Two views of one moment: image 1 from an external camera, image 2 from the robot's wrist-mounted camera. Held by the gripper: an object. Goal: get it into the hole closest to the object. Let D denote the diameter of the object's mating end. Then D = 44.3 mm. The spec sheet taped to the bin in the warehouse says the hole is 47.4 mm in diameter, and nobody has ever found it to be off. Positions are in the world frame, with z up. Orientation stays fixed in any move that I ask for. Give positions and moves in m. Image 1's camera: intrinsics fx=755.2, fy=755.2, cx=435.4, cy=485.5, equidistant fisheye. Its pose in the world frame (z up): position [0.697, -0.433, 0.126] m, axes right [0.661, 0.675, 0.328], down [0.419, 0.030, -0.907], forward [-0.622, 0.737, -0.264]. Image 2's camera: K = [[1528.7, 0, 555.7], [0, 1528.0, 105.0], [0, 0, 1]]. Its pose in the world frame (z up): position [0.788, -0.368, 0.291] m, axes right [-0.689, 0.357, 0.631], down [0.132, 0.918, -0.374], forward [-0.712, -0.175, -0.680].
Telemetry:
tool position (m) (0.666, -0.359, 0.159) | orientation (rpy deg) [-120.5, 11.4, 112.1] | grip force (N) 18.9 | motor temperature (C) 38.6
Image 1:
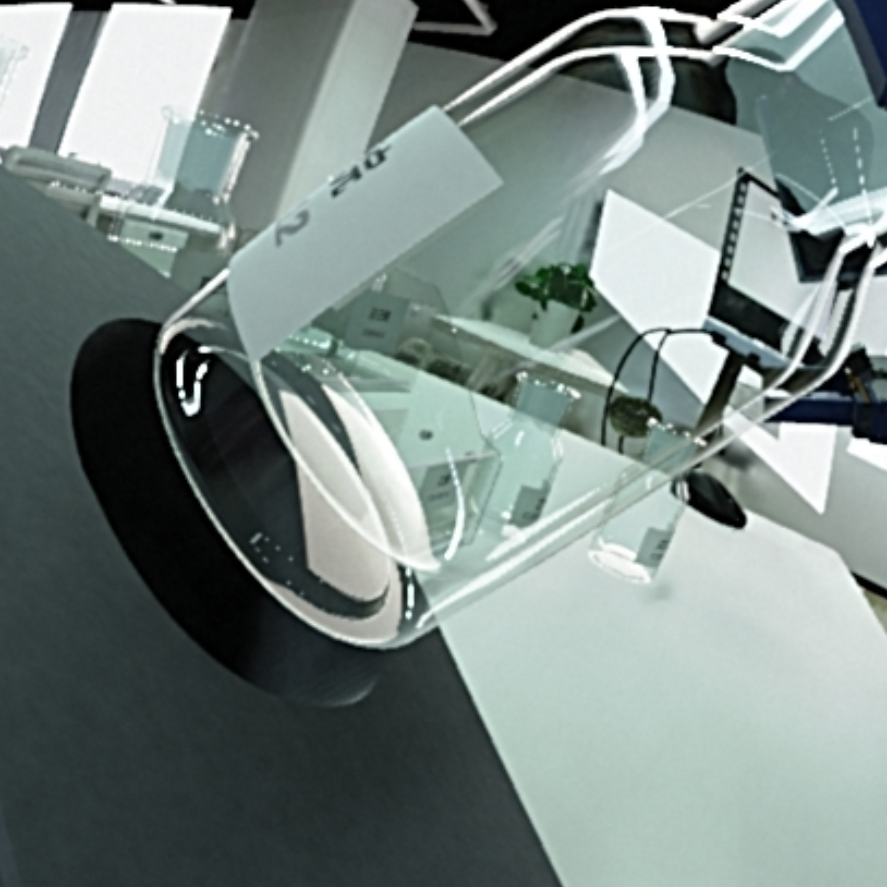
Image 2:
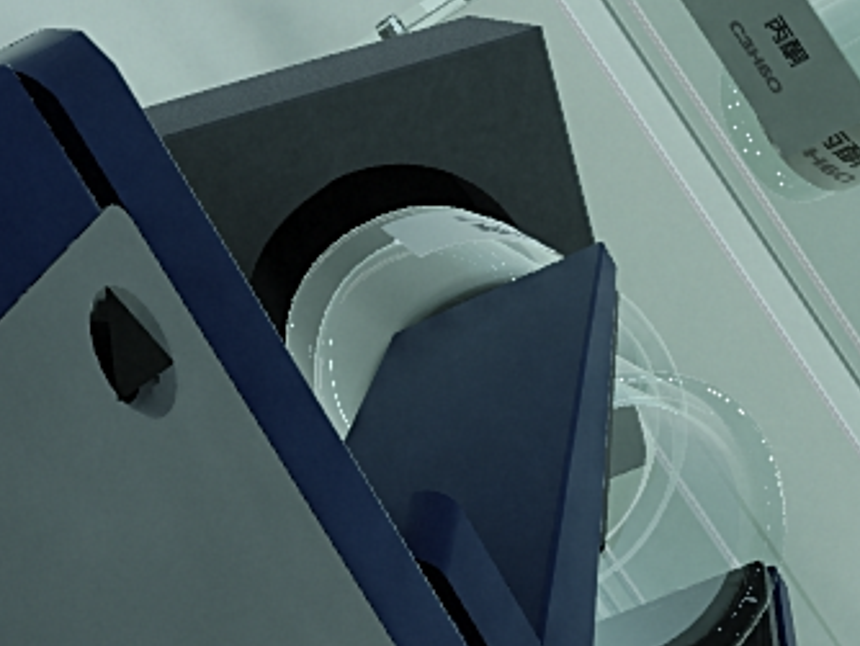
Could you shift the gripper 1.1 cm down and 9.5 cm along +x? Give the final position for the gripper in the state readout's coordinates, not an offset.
(0.761, -0.359, 0.148)

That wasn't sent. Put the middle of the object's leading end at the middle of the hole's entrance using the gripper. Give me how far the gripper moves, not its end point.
(0.001, -0.006, -0.002)

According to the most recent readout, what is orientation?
[-120.5, 11.4, 112.1]
